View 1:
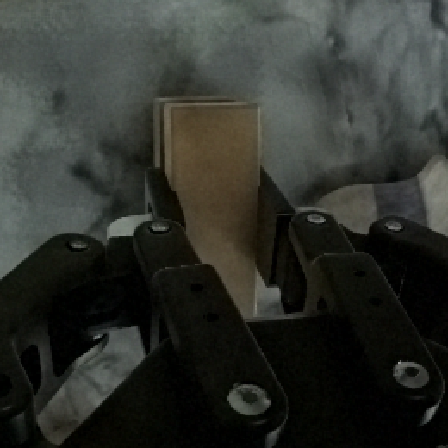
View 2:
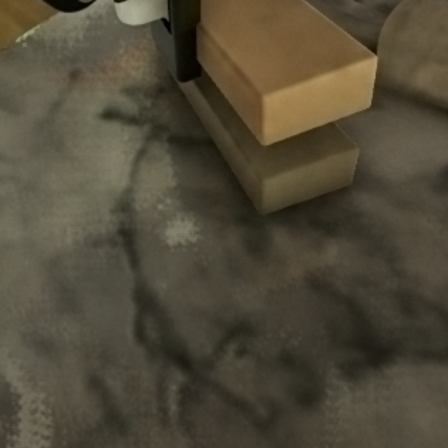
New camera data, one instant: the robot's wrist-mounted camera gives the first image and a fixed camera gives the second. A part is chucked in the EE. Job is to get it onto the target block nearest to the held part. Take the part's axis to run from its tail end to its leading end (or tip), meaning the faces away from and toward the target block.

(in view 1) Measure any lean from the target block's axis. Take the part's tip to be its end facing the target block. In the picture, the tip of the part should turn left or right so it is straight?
left
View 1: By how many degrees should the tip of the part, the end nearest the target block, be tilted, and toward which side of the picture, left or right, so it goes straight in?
2° to the left
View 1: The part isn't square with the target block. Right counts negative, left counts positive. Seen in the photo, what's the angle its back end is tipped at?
2°
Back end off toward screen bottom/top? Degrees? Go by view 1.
Toward screen top, 2°
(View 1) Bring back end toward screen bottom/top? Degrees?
Toward screen bottom, 2°
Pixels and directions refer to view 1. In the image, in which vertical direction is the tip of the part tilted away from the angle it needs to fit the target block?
Down
